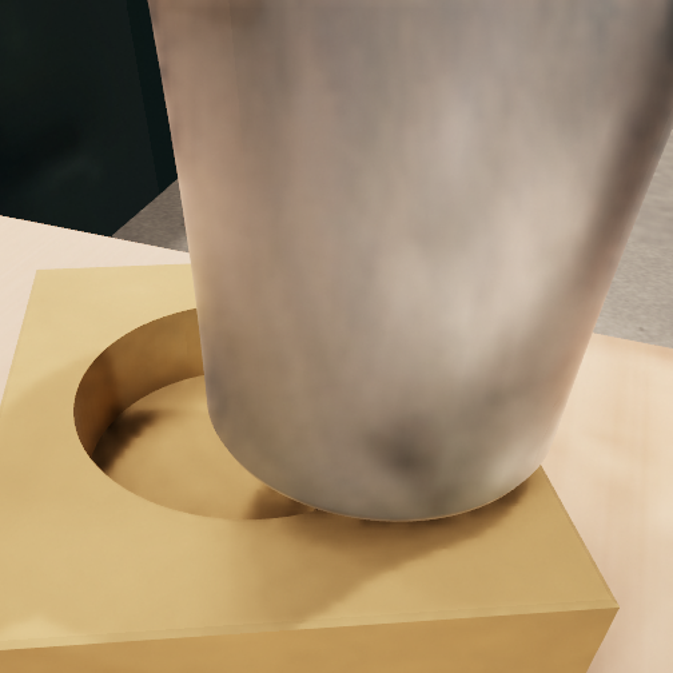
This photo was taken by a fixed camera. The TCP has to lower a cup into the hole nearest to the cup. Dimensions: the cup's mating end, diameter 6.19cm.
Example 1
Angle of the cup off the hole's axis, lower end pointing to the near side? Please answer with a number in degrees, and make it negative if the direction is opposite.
0.1
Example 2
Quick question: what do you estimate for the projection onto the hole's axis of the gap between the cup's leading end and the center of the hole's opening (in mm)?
4.5
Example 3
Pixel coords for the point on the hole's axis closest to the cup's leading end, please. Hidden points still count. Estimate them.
(246, 373)
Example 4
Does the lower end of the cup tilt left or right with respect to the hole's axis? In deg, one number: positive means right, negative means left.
1.0
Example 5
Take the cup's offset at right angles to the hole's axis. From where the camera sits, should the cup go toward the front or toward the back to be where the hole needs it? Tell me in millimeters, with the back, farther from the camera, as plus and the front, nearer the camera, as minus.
+6.9 mm
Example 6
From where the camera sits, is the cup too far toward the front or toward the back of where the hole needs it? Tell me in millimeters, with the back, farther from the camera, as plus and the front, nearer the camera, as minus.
-6.9 mm
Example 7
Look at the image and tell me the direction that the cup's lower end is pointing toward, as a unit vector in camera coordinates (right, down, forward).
[0.02, 0.77, 0.64]
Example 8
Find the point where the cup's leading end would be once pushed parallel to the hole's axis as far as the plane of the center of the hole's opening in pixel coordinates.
(372, 423)
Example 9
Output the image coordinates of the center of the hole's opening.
(246, 392)
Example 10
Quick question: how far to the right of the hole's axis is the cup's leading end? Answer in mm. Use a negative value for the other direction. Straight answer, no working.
24.0
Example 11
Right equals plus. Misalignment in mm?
24.0 mm
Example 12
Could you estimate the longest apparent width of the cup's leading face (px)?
336
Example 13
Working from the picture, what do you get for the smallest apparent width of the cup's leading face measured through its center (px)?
207
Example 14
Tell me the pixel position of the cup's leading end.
(375, 404)
